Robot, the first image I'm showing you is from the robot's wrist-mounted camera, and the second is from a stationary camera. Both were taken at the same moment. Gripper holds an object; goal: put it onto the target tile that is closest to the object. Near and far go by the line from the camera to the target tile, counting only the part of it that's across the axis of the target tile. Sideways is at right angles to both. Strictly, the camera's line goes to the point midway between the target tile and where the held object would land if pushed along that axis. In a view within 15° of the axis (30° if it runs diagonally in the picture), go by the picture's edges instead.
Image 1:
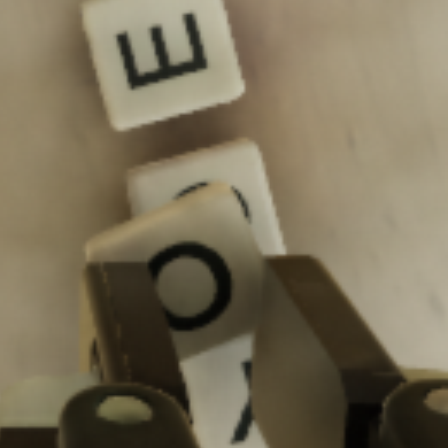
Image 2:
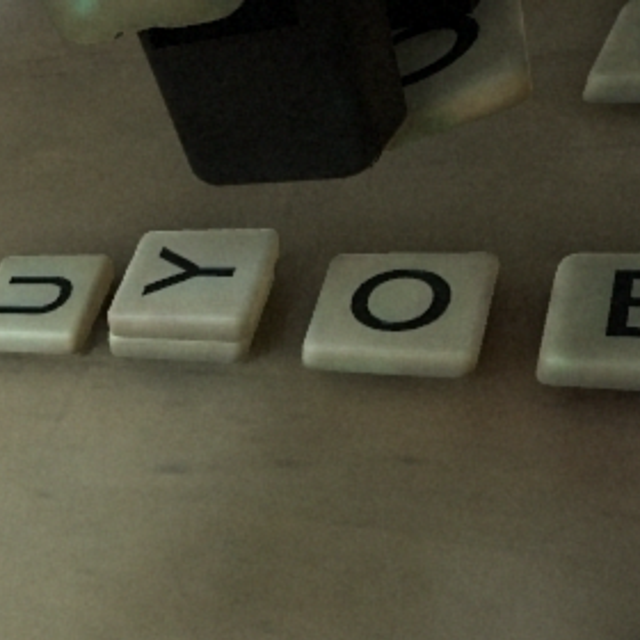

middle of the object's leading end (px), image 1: (181, 272)
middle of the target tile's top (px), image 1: (206, 220)
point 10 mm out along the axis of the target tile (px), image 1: (214, 230)
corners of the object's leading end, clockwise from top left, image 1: (80, 241), (225, 175), (280, 303), (139, 364)
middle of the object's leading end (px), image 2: (419, 90)
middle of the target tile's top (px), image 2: (399, 298)
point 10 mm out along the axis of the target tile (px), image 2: (409, 236)
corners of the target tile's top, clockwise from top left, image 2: (332, 249), (503, 248), (479, 355), (299, 347)
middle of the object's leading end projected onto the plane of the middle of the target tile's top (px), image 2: (395, 265)
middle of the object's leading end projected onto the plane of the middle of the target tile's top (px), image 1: (164, 243)
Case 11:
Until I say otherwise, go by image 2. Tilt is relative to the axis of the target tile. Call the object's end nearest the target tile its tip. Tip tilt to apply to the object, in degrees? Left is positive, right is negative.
+16°
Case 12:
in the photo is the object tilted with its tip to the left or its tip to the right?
right
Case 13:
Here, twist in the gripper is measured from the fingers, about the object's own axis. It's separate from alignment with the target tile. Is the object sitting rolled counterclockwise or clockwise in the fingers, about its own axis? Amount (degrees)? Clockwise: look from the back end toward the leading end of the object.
counterclockwise, 25 deg
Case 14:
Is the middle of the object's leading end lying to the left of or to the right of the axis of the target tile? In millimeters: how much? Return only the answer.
left, 1 mm
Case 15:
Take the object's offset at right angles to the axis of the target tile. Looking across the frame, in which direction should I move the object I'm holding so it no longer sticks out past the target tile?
To the right.
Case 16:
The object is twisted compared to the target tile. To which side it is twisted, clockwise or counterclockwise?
Counterclockwise
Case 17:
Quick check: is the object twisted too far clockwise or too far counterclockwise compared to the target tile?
counterclockwise
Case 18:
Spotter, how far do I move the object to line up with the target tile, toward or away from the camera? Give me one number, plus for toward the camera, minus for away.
+6 mm
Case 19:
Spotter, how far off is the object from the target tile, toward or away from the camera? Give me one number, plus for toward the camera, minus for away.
-6 mm
